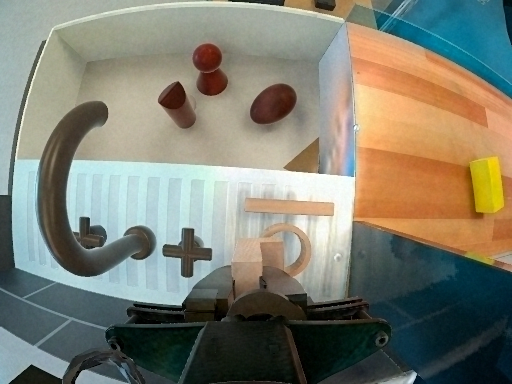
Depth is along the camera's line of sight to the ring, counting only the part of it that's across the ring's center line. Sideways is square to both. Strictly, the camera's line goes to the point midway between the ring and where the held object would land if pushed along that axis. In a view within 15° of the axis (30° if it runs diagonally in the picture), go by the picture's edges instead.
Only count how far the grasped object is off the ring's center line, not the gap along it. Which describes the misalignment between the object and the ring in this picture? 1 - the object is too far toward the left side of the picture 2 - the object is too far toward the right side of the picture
1
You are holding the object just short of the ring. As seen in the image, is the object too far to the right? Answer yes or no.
No
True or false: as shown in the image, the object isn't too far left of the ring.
False
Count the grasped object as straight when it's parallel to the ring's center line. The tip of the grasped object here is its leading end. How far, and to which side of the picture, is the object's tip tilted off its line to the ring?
3.9° to the right
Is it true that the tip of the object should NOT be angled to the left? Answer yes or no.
no
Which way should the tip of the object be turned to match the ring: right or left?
Left
